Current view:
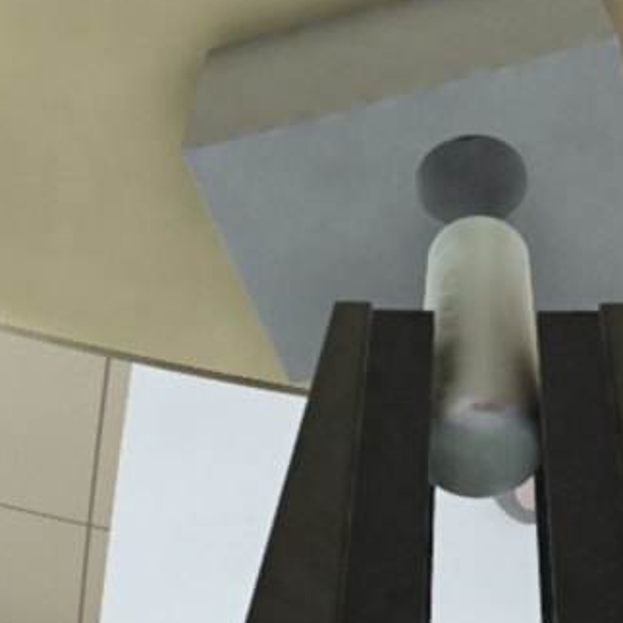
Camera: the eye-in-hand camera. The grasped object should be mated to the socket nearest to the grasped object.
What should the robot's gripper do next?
Tilt the grasped object's rear end 2.6° right and 8.3° farther from the camera, pivoting on its leading end. Then slide it straight in.
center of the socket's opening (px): (471, 182)
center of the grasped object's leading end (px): (478, 256)
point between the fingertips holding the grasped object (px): (485, 385)
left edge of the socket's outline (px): (415, 190)
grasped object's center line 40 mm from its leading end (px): (485, 413)
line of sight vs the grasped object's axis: 28.6°
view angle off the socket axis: 33.1°
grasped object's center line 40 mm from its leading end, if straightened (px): (506, 446)
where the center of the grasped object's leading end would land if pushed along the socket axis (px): (468, 186)
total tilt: 8.7°
